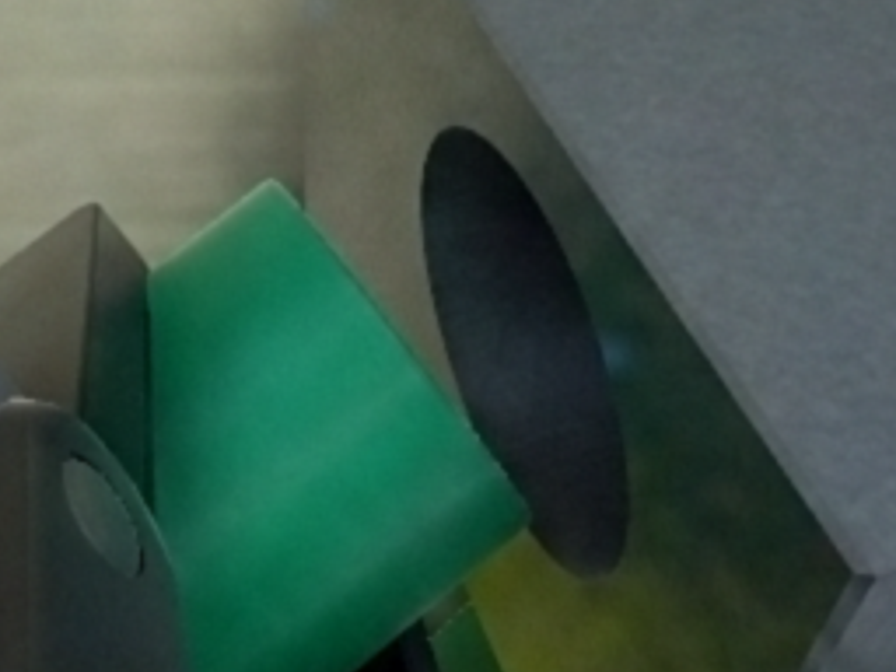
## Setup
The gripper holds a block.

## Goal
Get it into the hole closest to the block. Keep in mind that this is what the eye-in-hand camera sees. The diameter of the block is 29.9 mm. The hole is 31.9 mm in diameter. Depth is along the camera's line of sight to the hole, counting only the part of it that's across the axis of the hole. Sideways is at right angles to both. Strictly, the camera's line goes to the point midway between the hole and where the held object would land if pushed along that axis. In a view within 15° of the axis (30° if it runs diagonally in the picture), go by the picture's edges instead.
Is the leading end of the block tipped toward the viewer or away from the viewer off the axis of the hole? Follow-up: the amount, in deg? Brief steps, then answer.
If it were straight, the block would be seen about 76° from end-on
It's seen about 89° from end-on
Its back end leans 89 - 76 = 13° away from the viewer, so its leading end points toward the viewer
Final answer: toward, 13°

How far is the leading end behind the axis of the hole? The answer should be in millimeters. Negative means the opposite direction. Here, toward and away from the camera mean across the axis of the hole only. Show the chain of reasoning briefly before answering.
Leading end at (397, 339), hole at (508, 344)
Gap along the axis ≈ 7.0 mm
Pushed straight in, it lands at (485, 314)
Its miss has a component of 13.5 px away from the viewer
Scale that way ≈ 4.39 px/mm
Offset = 13.5 / 4.39 = 3.1 mm
Final answer: 3.1

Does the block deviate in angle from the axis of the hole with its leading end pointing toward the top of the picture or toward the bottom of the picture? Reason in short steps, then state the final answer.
Leading end at (397, 339)
10 mm back along its center line: (289, 427)
If it were straight, that would be at (267, 377)
The difference has a component of 54.3 px toward the bottom of the picture
At about 14.66 px/mm, that's 54.3 / 14.66 = 3.7 mm
Its back end leans asin(3.7 / 10) = 22° that way, so its leading end points toward the top of the picture
Final answer: up

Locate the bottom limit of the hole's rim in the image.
(586, 580)

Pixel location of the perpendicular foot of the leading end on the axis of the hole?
(418, 371)
